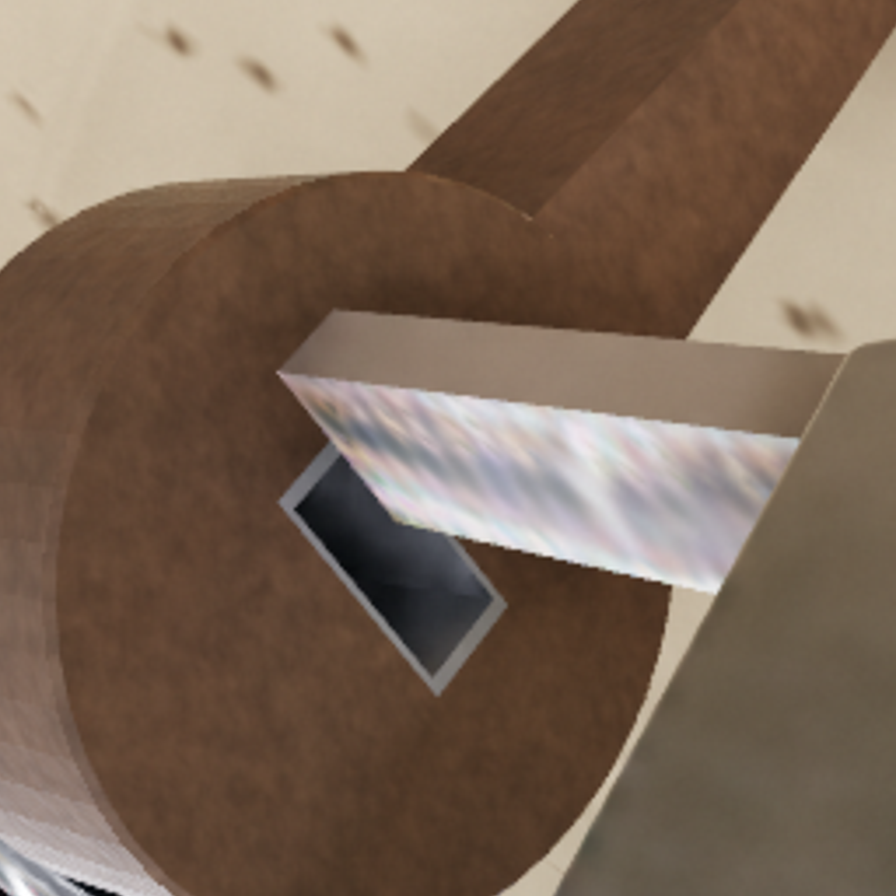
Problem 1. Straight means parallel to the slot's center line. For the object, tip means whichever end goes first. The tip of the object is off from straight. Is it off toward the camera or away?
away
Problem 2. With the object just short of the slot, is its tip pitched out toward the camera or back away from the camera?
Back away from the camera
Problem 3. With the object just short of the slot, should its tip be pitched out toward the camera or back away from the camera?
Out toward the camera
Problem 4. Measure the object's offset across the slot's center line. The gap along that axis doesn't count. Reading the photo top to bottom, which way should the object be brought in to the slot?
Toward the bottom
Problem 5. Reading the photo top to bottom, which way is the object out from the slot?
Toward the top
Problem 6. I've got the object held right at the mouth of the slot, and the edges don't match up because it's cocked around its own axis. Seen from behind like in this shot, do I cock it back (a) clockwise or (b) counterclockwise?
a
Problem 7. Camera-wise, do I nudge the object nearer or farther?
farther
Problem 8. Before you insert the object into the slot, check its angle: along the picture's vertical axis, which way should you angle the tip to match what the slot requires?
Down
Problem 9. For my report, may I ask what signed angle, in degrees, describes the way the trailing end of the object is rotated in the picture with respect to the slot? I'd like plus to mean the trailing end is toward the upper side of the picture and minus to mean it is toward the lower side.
-3°
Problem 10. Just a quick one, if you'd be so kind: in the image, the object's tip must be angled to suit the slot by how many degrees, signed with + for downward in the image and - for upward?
+3°
